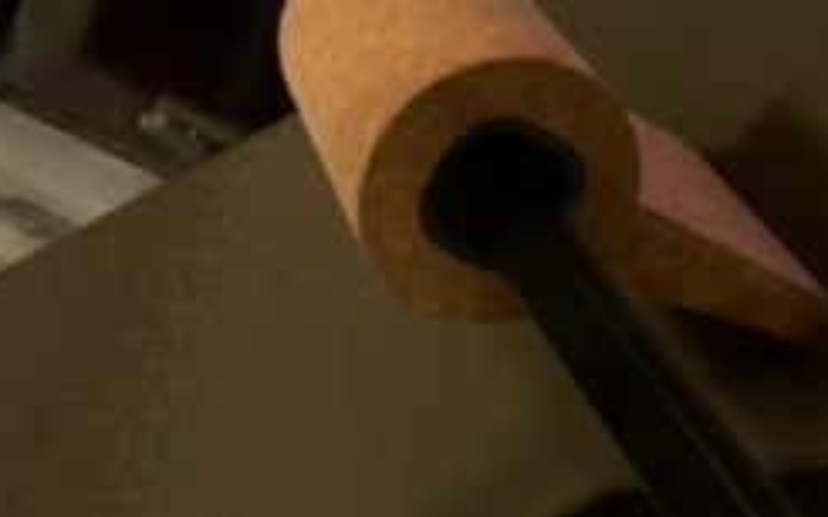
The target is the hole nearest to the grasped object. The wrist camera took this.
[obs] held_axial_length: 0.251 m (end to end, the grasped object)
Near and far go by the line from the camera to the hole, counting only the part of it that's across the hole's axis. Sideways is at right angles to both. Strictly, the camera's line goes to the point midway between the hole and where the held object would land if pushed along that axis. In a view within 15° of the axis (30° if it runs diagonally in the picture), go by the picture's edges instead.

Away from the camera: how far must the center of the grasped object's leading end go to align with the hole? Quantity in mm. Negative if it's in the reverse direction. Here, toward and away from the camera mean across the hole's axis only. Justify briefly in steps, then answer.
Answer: Leading end at (530, 240), hole at (503, 196)
Gap along the axis ≈ 3.4 mm
Pushed straight in, it lands at (520, 224)
Its miss has a component of 32.0 px away from the camera
Scale that way ≈ 8.87 px/mm
Offset = 32.0 / 8.87 = 3.6 mm
So: -3.6

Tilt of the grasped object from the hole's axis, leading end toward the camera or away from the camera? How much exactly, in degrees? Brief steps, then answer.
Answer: Leading end at (530, 240)
30 mm back along its center line: (656, 414)
If it were straight, that would be at (641, 411)
The difference has a component of 11.7 px away from the camera
At about 9.51 px/mm, that's 11.7 / 9.51 = 1.2 mm
Its back end leans asin(1.2 / 30) = 2° that way, so its leading end points toward the camera
So: 2 degrees toward
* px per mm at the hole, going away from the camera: 9.0
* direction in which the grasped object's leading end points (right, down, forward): [-0.36, -0.51, 0.78]
